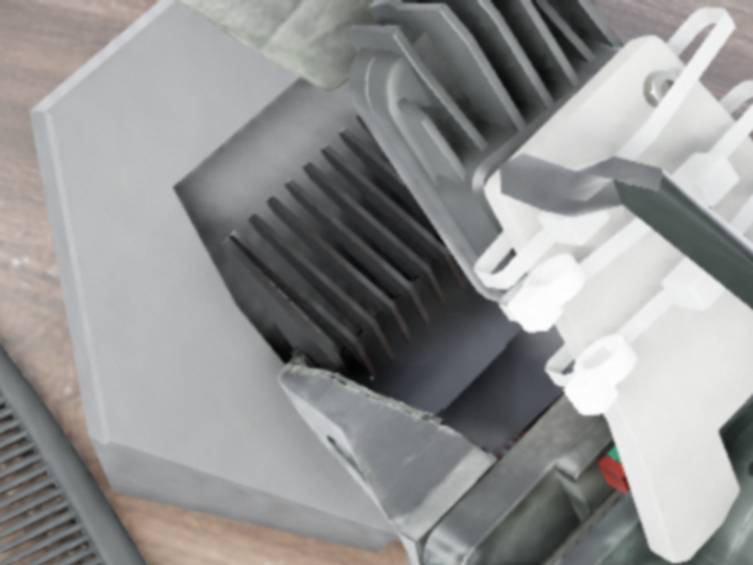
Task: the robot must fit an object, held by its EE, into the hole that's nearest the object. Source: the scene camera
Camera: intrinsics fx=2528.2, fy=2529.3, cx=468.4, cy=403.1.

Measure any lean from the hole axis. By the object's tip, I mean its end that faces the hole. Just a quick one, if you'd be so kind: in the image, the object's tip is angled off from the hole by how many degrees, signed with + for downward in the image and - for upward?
+5.6°
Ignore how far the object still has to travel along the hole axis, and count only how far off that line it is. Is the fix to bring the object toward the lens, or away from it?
Toward the lens, 5.9 mm.
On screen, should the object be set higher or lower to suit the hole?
higher
